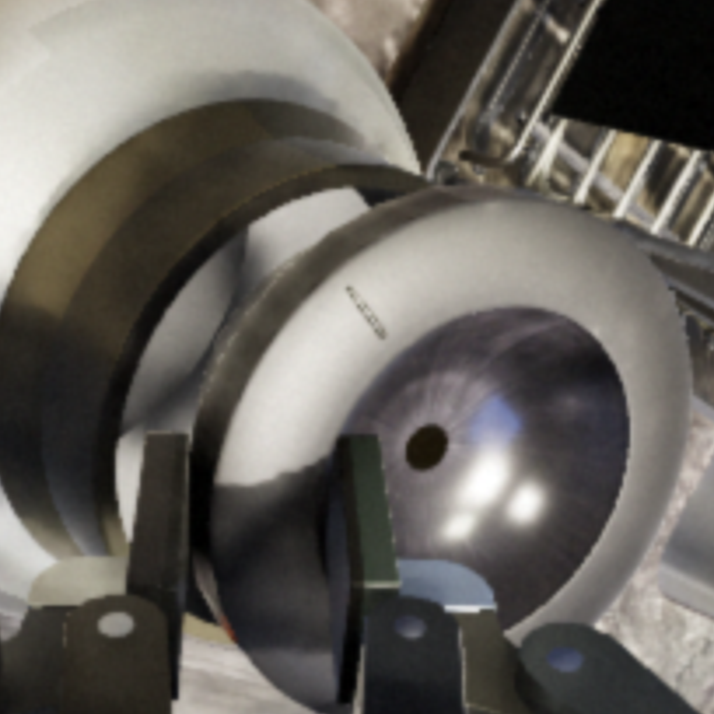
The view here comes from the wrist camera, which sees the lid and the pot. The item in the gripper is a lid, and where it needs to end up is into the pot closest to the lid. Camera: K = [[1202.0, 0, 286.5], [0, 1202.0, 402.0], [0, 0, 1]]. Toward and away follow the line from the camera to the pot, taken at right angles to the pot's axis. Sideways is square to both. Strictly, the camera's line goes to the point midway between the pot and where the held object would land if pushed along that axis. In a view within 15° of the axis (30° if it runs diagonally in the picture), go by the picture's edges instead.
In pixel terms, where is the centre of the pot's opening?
(328, 420)
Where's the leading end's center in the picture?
(354, 398)
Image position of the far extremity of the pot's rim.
(458, 496)
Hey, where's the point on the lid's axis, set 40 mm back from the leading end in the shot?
(475, 481)
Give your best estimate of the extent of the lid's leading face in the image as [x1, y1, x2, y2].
[195, 228, 497, 553]
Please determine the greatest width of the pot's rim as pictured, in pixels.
475 px
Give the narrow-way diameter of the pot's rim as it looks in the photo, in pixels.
344 px
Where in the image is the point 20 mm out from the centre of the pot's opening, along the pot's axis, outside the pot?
(393, 460)
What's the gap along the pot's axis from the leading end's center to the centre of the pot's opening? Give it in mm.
7.7 mm
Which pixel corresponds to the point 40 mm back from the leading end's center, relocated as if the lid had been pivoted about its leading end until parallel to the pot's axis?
(504, 484)
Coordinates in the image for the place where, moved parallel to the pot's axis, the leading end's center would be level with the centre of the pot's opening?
(330, 384)
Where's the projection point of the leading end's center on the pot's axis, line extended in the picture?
(352, 435)
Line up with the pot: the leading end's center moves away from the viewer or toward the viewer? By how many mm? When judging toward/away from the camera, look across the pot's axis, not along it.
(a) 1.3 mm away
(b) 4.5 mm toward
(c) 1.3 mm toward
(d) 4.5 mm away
d
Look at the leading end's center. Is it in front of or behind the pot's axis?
in front
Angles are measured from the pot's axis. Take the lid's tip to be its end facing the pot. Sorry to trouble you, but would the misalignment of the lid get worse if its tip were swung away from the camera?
Yes
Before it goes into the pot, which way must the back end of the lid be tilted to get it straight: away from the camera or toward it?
The back end must be tilted 9° away from the camera.
